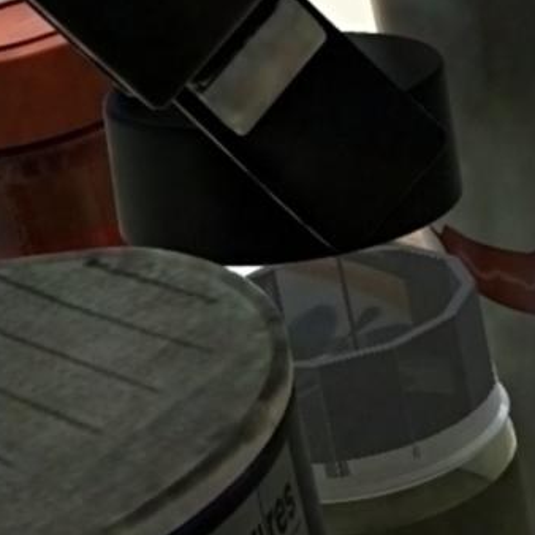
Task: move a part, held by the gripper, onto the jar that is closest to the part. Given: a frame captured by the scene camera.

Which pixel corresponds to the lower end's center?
(290, 206)
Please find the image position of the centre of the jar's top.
(326, 301)
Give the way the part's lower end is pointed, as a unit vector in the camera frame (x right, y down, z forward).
[0.15, 0.96, 0.24]
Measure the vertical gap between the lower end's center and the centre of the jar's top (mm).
16.1 mm
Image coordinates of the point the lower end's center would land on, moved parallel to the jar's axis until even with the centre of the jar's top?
(312, 307)
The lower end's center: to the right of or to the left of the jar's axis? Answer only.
Left
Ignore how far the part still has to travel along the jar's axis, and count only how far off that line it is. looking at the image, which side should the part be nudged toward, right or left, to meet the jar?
right
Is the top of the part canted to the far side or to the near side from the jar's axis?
Far side
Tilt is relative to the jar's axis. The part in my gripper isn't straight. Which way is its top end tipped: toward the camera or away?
Away from the camera.
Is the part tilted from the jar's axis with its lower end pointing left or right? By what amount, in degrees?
Left, 4°
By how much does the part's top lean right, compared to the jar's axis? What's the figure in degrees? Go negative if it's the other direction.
4
